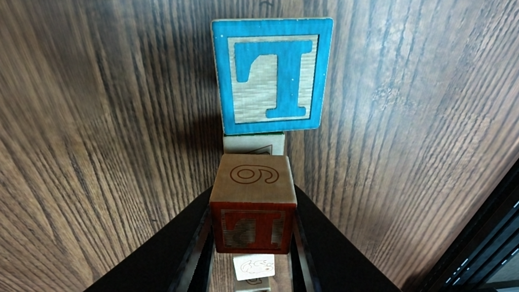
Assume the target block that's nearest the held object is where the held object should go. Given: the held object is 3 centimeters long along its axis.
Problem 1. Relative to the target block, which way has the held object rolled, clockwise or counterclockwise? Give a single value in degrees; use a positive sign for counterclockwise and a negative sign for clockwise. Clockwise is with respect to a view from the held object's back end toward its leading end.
-1
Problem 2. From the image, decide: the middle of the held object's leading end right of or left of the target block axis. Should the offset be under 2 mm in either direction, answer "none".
none
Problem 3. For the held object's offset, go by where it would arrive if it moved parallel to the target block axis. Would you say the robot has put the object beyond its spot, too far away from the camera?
Yes
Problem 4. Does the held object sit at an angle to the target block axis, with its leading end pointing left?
No
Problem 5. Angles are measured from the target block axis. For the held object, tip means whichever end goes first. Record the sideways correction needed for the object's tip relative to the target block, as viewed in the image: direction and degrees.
Left, 7°
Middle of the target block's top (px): (254, 161)
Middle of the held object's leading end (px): (254, 178)
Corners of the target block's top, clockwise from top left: (222, 136), (285, 133), (281, 182), (226, 185)
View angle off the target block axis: 35 deg
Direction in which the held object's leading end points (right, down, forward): [0.01, -0.51, 0.86]
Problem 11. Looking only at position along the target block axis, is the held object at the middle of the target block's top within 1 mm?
No
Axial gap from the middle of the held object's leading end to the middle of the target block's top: 0.0070 m
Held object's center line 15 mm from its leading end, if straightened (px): (258, 201)
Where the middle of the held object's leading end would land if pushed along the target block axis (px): (253, 170)
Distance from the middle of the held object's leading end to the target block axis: 0.0055 m
